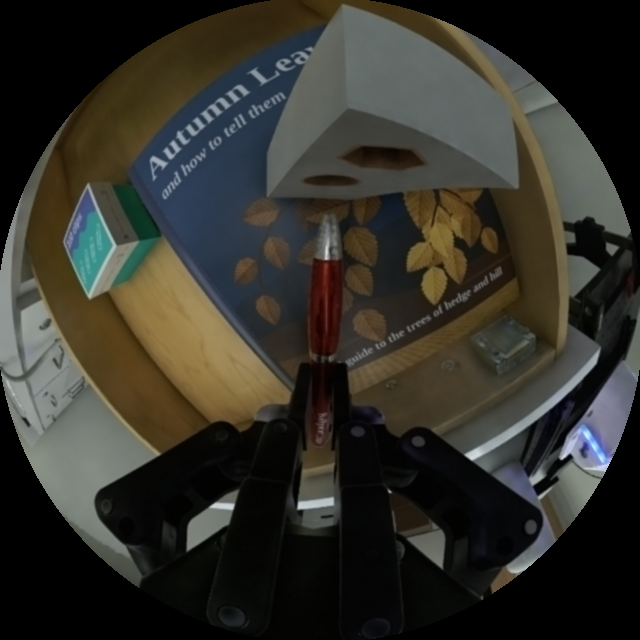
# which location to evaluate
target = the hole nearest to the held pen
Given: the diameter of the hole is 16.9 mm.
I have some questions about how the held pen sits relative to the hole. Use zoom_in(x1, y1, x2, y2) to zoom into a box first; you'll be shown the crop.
zoom_in(240, 130, 420, 310)
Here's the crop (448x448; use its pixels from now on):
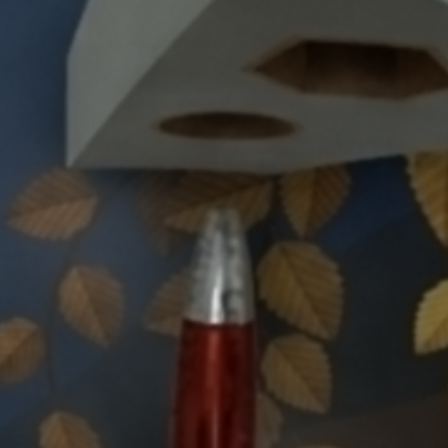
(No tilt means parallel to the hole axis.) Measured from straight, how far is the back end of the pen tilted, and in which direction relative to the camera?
5°, away from the camera
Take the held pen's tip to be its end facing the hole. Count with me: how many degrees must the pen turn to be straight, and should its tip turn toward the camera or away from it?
5 degrees, away from the camera.
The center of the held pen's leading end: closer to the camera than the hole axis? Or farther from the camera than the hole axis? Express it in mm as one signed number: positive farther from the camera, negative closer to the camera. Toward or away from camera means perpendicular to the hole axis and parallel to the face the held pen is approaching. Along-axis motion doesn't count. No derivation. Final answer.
4.6
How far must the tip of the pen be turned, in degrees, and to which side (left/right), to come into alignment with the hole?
2 degrees, left
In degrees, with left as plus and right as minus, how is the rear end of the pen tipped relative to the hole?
+2°
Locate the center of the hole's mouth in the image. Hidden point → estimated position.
(226, 127)
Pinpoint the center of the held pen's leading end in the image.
(223, 208)
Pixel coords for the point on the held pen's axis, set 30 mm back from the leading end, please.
(214, 414)
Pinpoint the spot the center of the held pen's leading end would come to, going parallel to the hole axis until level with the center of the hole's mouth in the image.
(223, 133)
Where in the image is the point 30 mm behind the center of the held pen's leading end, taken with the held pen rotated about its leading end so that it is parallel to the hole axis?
(219, 420)
